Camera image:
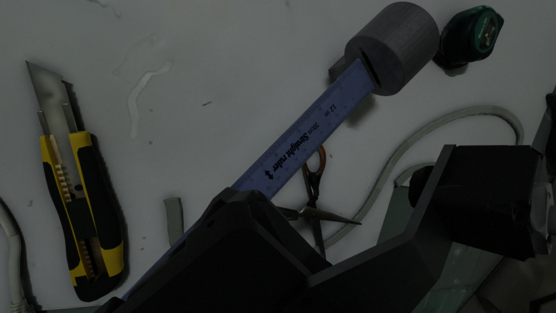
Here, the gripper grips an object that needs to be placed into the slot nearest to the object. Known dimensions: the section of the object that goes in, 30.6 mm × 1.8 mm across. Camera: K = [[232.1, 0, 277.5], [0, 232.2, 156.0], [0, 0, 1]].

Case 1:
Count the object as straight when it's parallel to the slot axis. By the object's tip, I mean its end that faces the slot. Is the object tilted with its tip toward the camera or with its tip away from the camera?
It's tilted 5° with its tip away from the camera.
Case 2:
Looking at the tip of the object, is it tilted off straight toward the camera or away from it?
Away
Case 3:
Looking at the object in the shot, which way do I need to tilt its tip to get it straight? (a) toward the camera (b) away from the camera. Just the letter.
a
